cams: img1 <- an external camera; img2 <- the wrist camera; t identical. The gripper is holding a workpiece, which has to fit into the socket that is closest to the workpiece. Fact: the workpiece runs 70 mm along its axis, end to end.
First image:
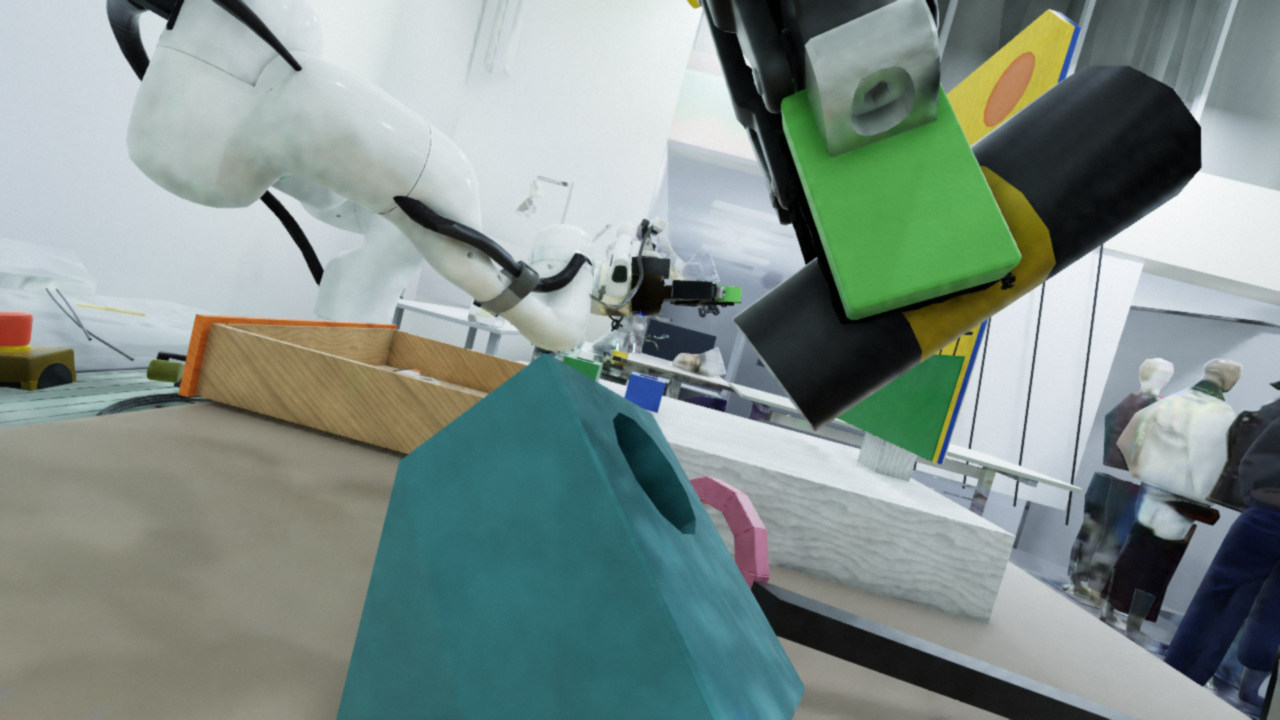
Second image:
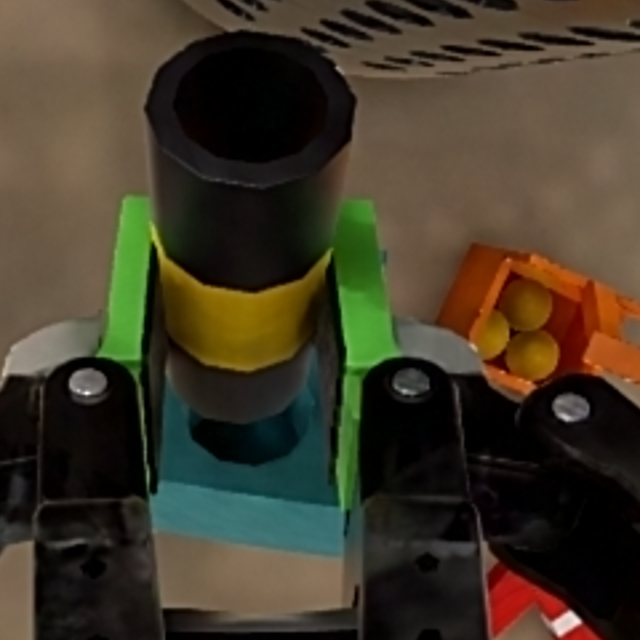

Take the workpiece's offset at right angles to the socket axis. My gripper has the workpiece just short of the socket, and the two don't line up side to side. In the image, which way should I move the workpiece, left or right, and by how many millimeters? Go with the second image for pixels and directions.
Right, 3 mm
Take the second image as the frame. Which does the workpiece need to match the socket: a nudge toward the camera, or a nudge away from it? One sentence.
It needs a nudge away from the camera.
